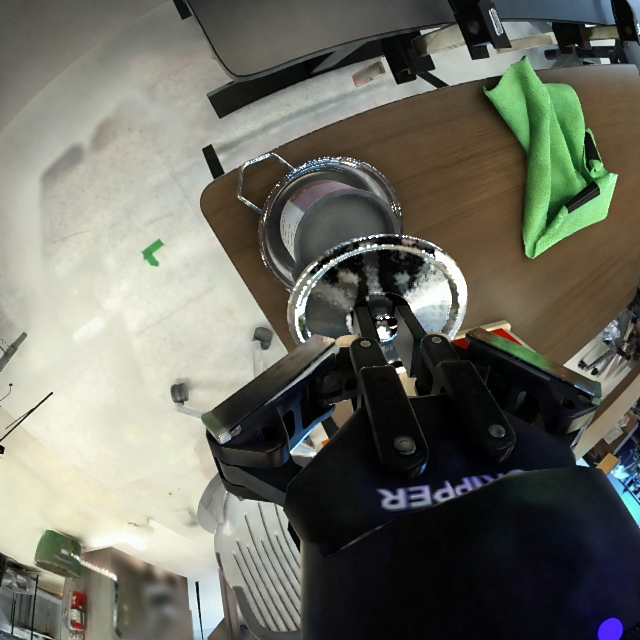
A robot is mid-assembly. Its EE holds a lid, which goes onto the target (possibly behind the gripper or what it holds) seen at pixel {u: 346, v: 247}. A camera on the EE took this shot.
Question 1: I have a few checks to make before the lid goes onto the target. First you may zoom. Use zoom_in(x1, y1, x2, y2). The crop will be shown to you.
zoom_in(170, 120, 500, 450)
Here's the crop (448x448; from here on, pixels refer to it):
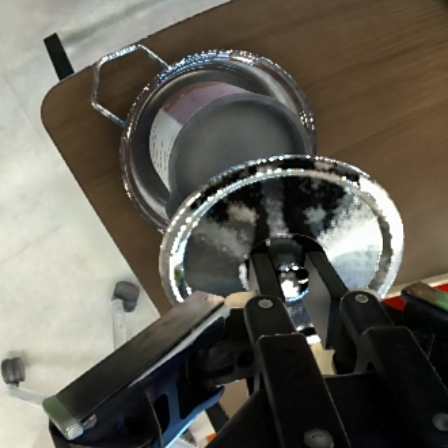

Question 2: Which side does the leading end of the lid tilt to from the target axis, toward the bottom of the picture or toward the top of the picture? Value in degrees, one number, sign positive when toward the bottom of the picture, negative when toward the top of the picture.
-12

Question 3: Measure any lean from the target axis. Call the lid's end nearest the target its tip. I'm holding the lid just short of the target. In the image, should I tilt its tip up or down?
Down

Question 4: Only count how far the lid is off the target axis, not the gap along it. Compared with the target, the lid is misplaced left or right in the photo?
Right

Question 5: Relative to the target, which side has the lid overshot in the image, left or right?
Right

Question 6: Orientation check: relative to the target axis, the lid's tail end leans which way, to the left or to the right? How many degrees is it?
14 deg left

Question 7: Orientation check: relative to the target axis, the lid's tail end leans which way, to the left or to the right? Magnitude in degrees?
14 deg left

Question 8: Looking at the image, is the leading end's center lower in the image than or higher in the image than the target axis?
Lower

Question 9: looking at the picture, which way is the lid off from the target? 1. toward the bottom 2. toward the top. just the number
1

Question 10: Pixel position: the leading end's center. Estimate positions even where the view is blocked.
(284, 264)

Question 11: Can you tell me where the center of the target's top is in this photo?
(239, 173)

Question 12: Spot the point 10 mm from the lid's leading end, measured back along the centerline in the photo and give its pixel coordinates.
(288, 281)

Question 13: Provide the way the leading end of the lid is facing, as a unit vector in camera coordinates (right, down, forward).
[-0.01, -0.66, 0.75]

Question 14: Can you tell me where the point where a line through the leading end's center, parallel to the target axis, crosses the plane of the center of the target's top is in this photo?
(256, 232)
